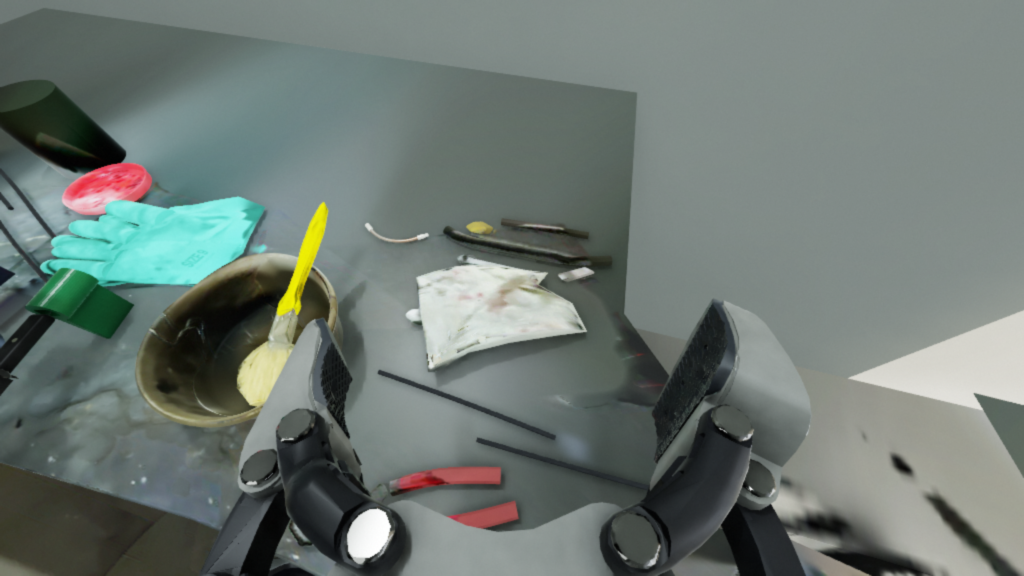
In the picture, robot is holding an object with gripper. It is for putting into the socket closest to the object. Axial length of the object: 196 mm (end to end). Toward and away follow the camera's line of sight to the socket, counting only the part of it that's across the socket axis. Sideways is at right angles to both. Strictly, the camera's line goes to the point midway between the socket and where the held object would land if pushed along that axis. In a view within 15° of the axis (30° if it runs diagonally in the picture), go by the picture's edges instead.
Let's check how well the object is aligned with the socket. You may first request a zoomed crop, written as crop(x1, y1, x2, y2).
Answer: crop(0, 280, 100, 380)
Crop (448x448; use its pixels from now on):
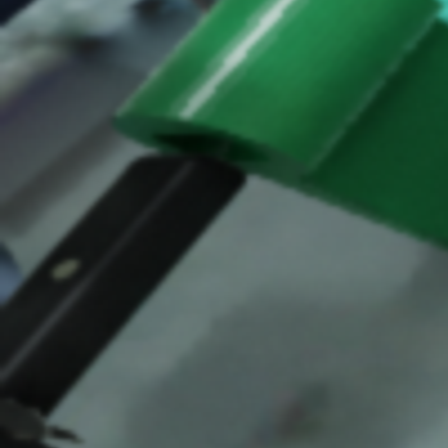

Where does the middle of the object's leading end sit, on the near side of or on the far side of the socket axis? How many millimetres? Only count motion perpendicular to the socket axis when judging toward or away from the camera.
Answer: Hard to tell from this view: probably between 8.0 mm to the near side and 6.0 mm to the far side. A closer look or another angle would help.

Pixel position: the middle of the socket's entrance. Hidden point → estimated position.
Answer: (212, 148)

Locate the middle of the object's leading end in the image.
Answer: (200, 159)

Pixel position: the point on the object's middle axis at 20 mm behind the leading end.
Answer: (130, 239)

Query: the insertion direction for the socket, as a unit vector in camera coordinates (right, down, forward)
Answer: [0.01, -0.84, 0.55]

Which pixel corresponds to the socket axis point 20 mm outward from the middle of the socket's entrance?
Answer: (143, 227)

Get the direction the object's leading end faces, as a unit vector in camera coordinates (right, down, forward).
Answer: [0.00, -0.83, 0.56]

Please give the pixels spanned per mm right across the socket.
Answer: 6.8

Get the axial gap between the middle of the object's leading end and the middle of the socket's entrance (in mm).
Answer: 3.0 mm

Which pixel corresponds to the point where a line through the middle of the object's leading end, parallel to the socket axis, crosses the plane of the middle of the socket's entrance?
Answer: (210, 148)

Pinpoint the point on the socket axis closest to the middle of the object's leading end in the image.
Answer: (202, 159)

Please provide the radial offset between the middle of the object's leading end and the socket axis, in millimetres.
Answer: 0.5 mm
